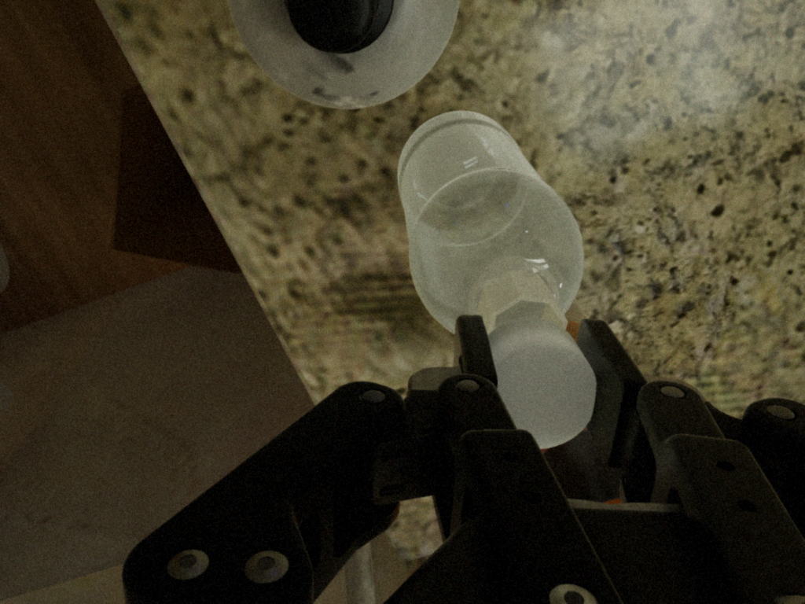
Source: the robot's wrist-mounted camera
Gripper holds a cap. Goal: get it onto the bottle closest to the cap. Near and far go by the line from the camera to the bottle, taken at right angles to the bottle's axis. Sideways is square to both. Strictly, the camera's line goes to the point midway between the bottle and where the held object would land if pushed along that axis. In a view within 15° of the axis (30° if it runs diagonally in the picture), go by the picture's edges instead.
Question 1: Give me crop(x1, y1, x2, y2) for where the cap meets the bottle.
crop(410, 260, 610, 460)
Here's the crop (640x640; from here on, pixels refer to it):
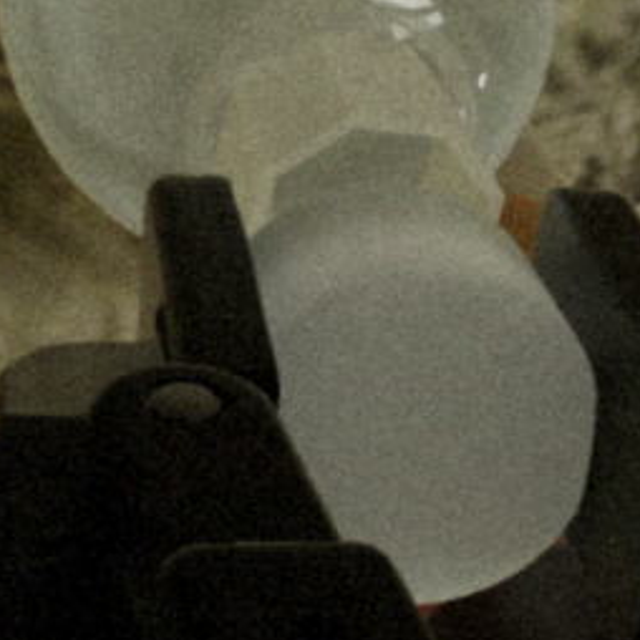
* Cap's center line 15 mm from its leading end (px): (407, 424)
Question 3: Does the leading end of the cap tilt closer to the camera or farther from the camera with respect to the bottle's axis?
Farther
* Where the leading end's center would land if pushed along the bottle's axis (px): (341, 265)
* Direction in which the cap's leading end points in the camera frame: [0.02, -0.30, 0.96]
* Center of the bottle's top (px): (372, 229)
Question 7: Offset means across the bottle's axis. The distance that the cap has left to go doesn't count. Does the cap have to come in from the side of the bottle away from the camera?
Yes
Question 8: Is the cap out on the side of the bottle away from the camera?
Yes
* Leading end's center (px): (373, 346)
